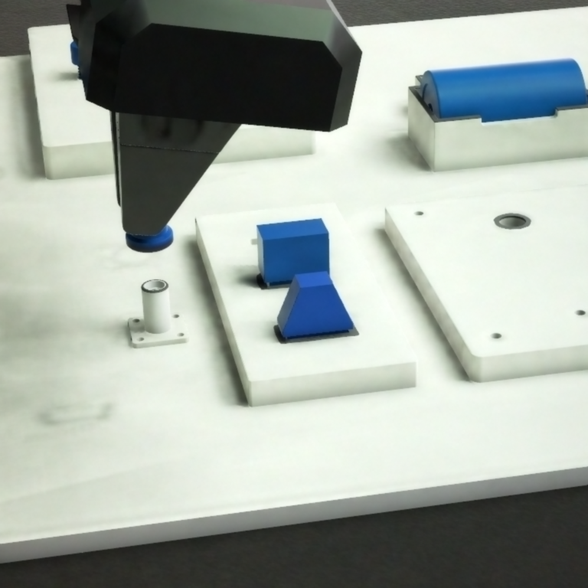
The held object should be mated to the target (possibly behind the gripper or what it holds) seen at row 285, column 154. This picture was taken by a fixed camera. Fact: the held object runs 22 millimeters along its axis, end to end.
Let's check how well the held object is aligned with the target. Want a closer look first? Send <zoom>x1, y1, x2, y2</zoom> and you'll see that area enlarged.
<zoom>110, 210, 210, 310</zoom>
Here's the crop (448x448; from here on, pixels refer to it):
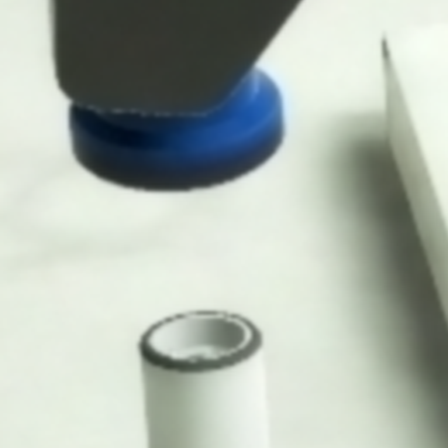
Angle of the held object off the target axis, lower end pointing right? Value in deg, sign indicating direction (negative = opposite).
1
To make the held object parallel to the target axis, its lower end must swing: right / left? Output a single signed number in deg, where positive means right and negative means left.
-1
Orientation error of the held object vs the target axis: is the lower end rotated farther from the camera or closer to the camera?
Farther
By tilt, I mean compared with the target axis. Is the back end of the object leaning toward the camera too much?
Yes
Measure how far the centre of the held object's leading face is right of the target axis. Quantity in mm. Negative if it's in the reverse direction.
0
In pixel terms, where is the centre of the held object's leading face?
(178, 143)
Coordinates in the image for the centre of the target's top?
(199, 336)
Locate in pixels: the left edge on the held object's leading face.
(71, 152)
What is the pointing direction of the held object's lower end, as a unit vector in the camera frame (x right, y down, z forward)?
[0.03, 0.86, 0.51]
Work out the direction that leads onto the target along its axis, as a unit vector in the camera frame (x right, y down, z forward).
[0.03, 0.89, 0.46]
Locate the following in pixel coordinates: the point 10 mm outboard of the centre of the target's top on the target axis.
(189, 205)
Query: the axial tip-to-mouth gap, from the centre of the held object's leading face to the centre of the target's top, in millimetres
15
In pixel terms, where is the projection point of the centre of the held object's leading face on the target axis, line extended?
(184, 139)
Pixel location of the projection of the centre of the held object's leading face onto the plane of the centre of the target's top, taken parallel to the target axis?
(194, 341)
